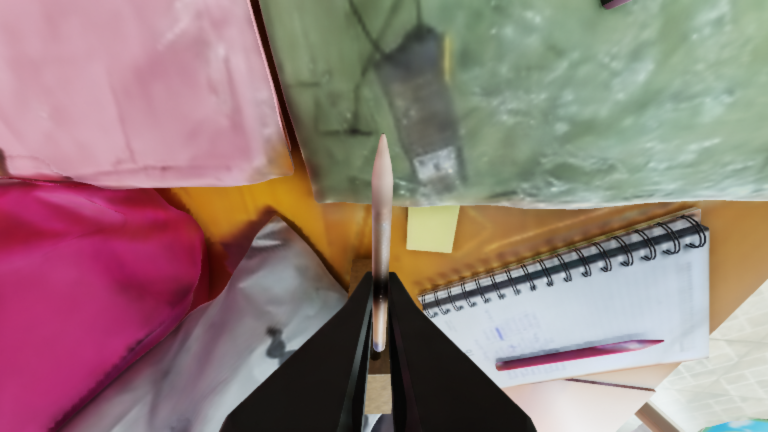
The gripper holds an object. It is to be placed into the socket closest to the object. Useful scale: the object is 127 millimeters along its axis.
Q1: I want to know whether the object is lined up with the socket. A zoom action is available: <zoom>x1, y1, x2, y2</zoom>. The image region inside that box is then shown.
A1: <zoom>310, 290, 410, 390</zoom>
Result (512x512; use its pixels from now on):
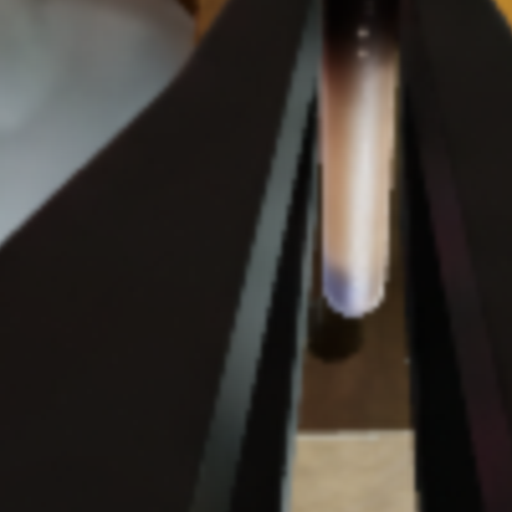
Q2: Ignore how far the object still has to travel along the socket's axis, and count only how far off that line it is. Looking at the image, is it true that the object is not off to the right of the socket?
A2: No
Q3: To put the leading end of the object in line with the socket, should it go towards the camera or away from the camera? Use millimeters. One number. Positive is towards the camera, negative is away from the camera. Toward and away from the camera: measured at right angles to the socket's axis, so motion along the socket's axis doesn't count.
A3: 3
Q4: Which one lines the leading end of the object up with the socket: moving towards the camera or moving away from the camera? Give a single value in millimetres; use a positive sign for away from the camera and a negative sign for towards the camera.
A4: -3
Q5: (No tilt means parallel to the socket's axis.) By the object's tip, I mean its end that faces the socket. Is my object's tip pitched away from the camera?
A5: Yes.
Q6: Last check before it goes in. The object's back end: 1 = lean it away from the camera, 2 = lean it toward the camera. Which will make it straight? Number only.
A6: 1
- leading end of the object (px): (353, 290)
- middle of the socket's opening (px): (333, 327)
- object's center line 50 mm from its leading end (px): (359, 26)
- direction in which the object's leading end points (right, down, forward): [-0.02, 0.81, 0.58]
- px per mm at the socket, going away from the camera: 8.5
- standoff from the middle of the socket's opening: 3 mm
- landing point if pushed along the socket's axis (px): (353, 305)
